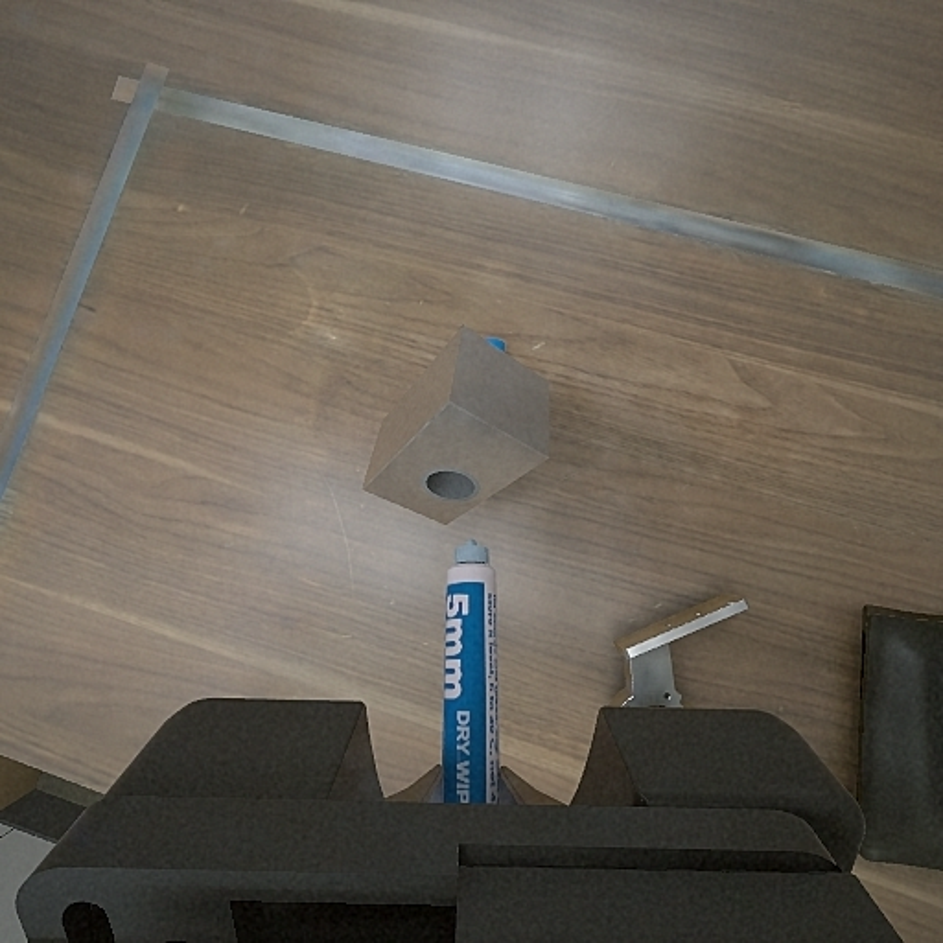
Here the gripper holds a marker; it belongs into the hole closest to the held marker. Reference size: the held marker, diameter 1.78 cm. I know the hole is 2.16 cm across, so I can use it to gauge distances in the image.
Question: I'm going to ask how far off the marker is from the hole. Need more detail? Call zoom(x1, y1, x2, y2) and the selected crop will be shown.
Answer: zoom(300, 350, 680, 730)
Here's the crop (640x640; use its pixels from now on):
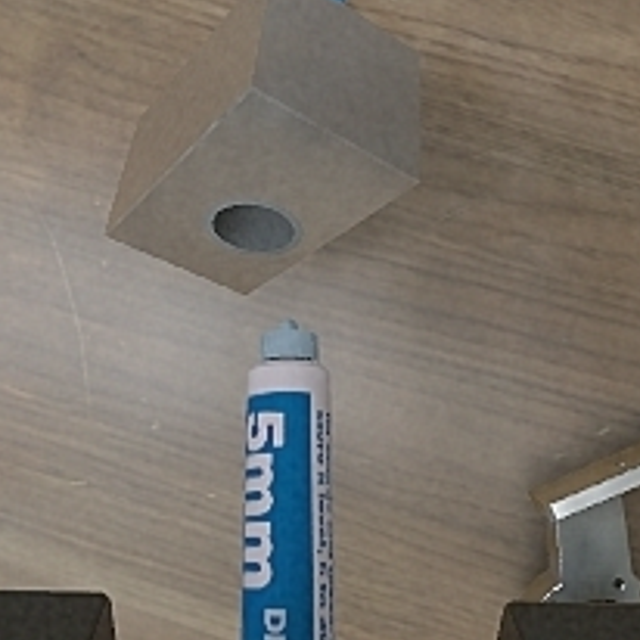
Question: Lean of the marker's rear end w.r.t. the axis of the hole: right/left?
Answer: Right
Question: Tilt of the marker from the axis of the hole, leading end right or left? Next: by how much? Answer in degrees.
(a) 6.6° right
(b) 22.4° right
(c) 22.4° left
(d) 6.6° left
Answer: d
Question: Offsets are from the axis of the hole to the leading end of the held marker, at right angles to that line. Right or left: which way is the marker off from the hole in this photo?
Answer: It's off to the right.
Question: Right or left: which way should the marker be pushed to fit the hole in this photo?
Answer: It should be pushed to the left.
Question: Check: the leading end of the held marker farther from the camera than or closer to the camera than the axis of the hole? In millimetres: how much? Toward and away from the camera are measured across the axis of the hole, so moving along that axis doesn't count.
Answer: Closer, 13 mm
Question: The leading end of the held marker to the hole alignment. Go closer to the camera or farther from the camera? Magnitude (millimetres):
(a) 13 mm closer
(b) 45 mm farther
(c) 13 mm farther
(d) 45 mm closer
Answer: c
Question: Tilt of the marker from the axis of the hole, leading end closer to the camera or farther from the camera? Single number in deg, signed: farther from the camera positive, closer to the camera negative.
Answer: -10.0
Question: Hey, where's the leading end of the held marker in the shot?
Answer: [289, 318]
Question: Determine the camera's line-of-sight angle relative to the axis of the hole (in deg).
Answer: 56.5°
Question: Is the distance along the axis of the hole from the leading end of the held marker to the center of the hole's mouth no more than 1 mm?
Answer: No
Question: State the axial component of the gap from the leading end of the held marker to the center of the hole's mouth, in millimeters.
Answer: 31 mm
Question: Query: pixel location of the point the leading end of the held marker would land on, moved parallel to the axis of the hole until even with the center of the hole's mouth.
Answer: [302, 206]
